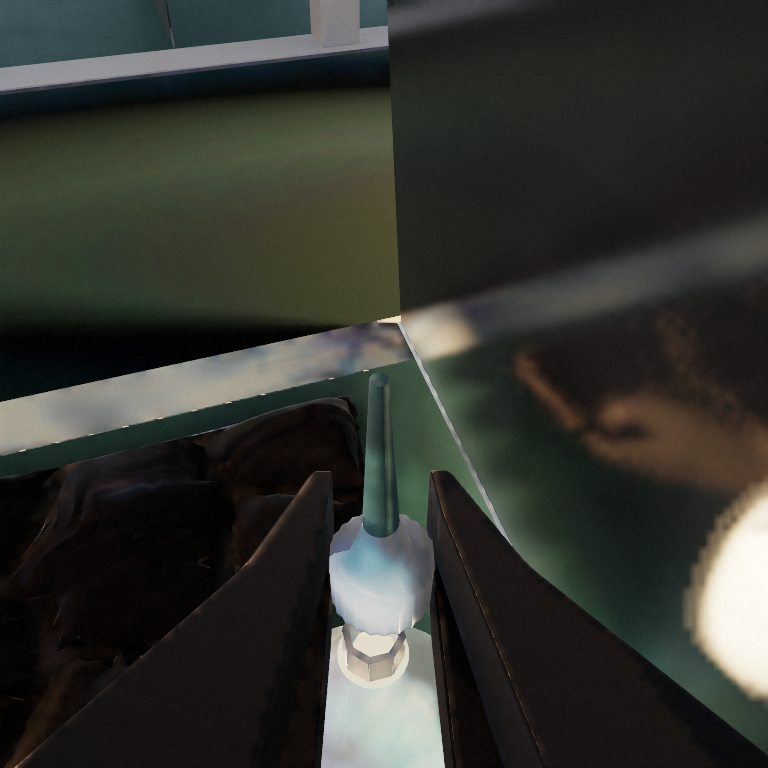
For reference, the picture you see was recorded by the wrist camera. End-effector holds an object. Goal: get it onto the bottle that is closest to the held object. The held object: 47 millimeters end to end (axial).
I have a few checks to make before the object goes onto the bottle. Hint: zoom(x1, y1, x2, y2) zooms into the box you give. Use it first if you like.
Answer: zoom(180, 318, 630, 768)
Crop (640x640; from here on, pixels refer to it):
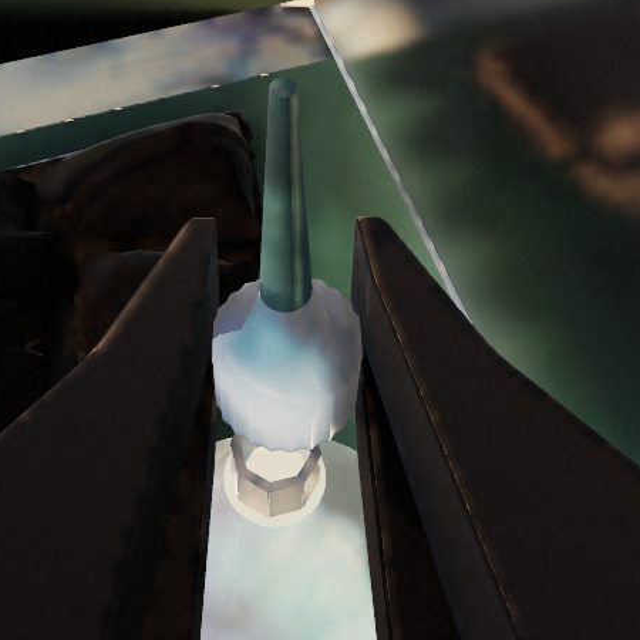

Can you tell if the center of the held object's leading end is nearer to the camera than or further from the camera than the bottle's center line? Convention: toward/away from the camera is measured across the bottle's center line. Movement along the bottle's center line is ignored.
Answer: Nearer

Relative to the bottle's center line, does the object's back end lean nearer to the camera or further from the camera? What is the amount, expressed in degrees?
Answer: Nearer, 1 degree

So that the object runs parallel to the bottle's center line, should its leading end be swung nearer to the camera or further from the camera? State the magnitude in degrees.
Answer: Nearer, 1 degree
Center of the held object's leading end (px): (287, 383)
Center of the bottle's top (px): (275, 448)
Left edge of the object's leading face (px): (212, 382)
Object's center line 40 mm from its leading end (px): (283, 143)
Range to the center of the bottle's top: 15.0 cm
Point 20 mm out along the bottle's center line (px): (277, 370)
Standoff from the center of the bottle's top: 30 mm
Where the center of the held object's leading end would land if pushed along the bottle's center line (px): (282, 502)
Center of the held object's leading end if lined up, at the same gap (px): (278, 324)
